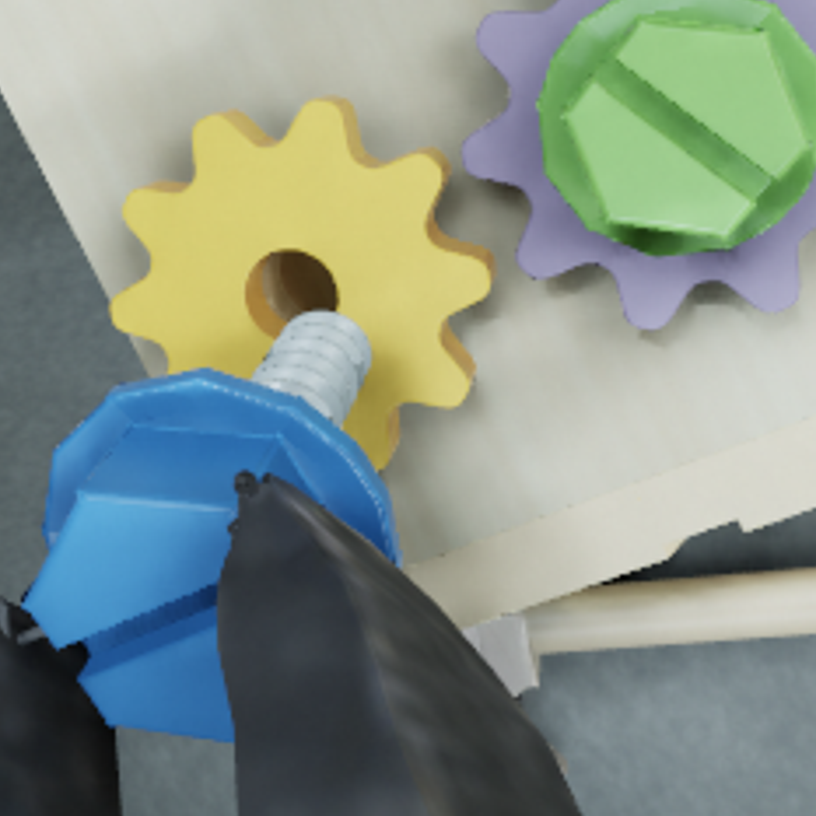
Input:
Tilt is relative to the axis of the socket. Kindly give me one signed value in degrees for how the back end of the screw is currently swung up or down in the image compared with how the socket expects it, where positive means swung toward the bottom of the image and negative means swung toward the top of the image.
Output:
+8°
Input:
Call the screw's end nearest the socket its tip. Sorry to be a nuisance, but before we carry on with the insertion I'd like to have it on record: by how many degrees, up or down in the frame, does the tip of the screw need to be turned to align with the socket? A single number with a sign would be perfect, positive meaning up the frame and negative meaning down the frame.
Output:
-8°
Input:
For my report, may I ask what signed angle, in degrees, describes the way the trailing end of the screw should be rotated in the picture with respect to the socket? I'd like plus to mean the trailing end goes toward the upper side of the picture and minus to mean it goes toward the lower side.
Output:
+8°
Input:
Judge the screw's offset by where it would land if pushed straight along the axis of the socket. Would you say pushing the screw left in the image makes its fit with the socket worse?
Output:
No
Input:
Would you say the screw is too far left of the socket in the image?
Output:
No
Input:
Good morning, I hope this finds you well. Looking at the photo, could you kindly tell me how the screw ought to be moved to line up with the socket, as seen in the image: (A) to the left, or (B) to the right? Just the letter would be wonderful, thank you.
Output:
A
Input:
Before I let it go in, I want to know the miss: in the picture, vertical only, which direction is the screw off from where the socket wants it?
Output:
Down
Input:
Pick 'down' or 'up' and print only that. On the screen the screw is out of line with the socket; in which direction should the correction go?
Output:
up
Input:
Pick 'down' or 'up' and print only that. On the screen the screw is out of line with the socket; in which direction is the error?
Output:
down
